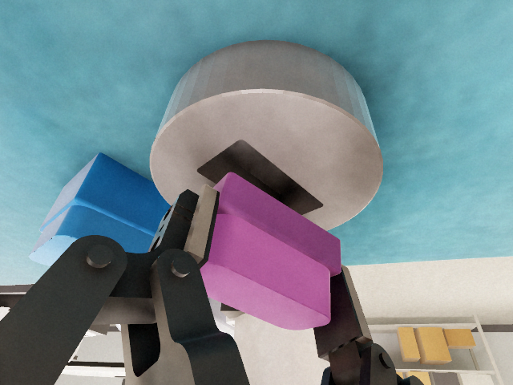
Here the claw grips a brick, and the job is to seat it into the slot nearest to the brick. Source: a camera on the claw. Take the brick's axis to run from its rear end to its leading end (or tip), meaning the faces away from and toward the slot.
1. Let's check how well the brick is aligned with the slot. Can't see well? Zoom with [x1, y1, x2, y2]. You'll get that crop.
[170, 80, 420, 330]
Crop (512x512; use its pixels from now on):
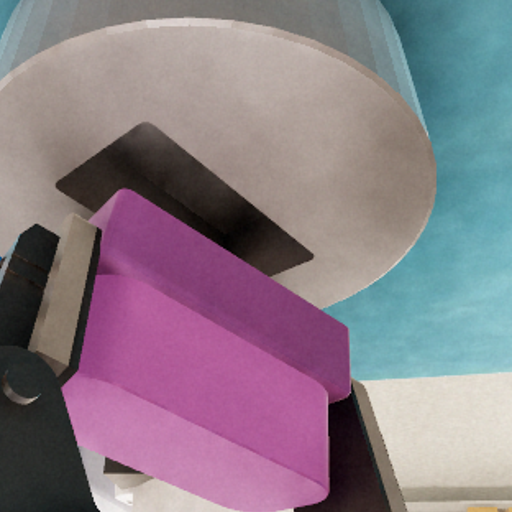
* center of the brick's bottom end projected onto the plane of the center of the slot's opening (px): x=205, y=222
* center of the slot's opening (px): x=192, y=223
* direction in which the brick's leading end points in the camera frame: [0.16, -0.73, 0.66]
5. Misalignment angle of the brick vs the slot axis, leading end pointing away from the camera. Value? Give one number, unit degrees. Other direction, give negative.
5
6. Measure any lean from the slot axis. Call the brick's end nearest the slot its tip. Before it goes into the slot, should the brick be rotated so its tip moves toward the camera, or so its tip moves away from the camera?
It should be rotated so its tip moves toward the camera.
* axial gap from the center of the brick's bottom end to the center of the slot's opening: 0.0209 m
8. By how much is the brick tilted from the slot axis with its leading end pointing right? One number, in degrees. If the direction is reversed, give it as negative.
6
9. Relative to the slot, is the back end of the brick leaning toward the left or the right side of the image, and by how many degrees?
Toward the left side, 6 degrees
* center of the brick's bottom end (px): x=203, y=292
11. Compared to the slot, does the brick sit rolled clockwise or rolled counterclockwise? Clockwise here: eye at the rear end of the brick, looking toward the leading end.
counterclockwise
